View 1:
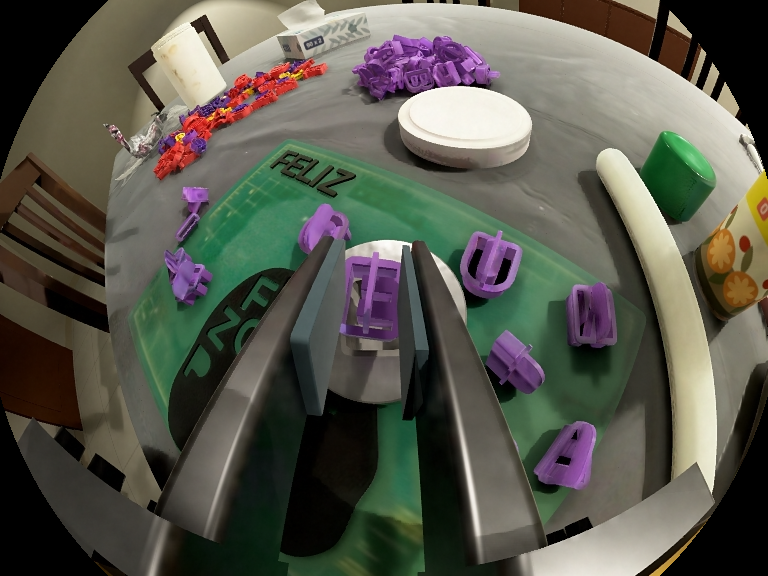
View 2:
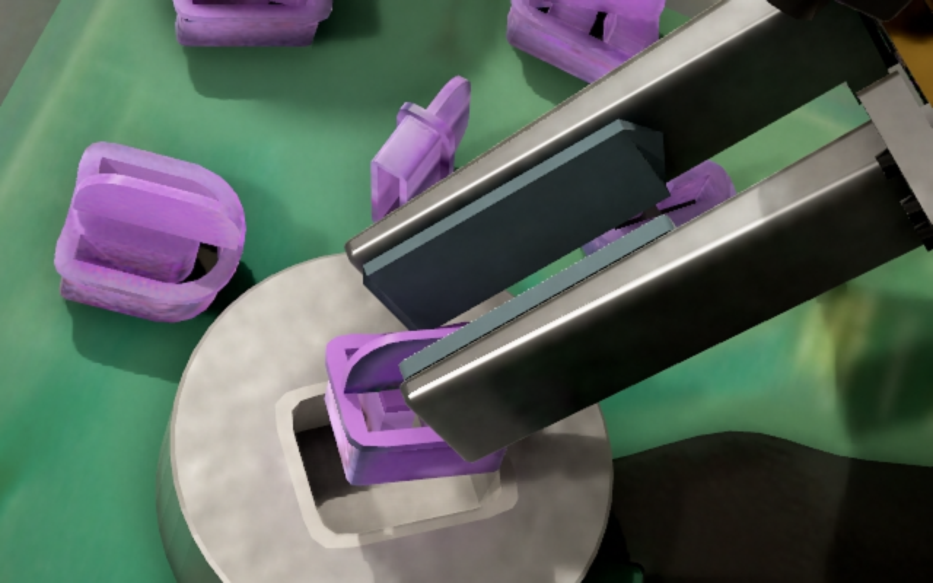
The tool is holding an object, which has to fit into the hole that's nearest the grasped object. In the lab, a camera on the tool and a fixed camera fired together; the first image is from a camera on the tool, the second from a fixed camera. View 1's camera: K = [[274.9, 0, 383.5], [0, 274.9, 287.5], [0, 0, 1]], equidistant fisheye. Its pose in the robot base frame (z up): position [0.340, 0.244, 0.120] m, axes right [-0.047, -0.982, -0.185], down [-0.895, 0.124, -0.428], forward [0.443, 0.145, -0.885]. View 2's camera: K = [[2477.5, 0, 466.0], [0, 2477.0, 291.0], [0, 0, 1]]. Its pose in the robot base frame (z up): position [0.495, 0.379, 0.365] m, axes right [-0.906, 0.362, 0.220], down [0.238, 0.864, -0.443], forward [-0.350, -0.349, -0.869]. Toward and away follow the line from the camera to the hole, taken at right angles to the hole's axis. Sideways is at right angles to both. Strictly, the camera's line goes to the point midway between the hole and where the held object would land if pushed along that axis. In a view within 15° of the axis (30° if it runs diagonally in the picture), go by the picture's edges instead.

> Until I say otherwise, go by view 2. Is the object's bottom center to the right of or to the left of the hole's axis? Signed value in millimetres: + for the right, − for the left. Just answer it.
1
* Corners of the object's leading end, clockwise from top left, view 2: (321, 388), (471, 375), (502, 471), (348, 486)
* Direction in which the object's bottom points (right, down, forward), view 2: [-0.19, 0.64, 0.74]
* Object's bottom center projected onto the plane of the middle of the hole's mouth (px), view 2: (401, 450)
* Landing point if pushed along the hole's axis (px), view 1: (375, 314)
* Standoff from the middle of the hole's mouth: 8 mm
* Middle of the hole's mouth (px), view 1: (376, 312)
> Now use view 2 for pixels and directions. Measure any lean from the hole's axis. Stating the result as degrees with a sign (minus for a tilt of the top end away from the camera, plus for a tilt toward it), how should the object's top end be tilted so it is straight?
+12°
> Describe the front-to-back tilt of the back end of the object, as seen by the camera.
Leaning away from the camera
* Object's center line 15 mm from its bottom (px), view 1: (371, 291)
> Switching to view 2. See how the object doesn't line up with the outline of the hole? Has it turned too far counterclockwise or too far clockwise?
clockwise
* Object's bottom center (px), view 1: (371, 306)
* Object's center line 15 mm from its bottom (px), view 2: (429, 367)
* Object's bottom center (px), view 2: (411, 429)
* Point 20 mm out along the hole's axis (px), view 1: (363, 291)
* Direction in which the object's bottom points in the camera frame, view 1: [-0.05, 0.39, 0.92]
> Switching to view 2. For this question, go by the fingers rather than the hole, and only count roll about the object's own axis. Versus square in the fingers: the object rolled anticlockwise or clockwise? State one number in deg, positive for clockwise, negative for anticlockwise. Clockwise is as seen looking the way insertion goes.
4
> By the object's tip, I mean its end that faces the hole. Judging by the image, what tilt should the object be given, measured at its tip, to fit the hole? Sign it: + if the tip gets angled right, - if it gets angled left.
-7°
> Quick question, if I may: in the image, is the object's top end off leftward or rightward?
It is off 7° leftward.
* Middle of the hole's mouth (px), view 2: (396, 449)
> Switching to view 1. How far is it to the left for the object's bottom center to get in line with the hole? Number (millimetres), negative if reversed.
-1
